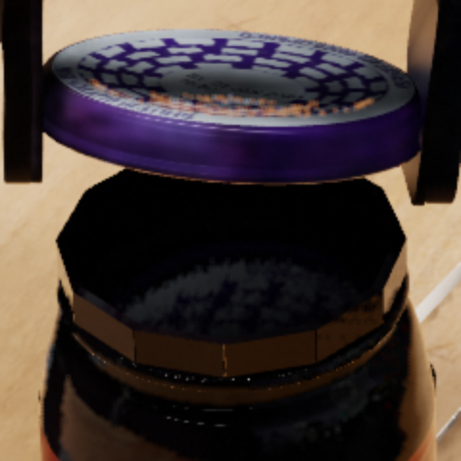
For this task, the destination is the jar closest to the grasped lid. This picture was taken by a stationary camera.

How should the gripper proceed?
Tilt the grasped lid's rear end 6° to the left and 18° toward the viewer, pivoting on its leading end. Move the grasped lid 6.6 mm toward the viewer. Then guide it straight on.
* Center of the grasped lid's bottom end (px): (229,127)
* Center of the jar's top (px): (231,238)
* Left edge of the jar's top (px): (56,245)
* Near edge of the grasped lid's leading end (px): (238,184)
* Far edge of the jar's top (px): (227,141)
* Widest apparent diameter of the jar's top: 343 px
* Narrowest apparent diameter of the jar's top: 200 px
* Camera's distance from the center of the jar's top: 57.3 cm
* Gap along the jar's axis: 18.6 mm
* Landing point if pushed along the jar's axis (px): (232,216)
